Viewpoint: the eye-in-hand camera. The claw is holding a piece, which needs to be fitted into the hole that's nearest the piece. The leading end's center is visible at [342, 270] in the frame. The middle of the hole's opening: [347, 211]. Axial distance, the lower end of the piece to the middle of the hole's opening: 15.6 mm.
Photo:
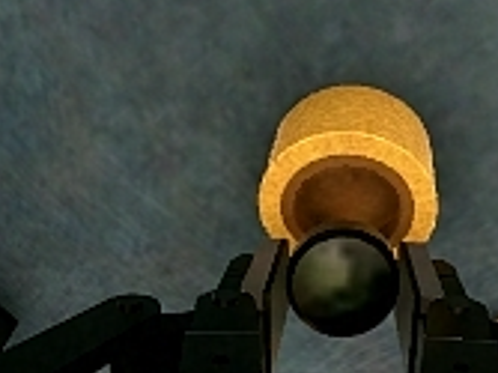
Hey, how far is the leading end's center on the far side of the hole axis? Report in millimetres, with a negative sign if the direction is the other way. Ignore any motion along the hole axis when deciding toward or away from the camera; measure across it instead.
9.1
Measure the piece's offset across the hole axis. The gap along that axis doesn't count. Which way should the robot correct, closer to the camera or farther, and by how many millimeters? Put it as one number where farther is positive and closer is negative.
-9.1 mm
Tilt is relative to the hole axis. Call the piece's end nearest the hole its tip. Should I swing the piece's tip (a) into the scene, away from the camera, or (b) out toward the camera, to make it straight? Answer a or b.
b
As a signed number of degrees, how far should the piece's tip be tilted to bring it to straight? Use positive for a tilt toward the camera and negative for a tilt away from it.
+27°
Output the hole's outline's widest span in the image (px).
109 px
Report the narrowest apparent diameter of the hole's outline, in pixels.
87 px
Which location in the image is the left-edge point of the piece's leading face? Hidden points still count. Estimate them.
[289, 265]
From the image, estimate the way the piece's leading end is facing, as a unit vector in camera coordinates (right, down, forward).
[0.02, -0.01, 1.00]
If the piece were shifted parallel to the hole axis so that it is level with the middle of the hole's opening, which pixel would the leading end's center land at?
[346, 235]
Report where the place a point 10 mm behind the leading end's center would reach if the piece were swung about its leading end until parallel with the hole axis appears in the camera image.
[340, 295]
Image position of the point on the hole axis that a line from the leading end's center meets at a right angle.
[344, 245]
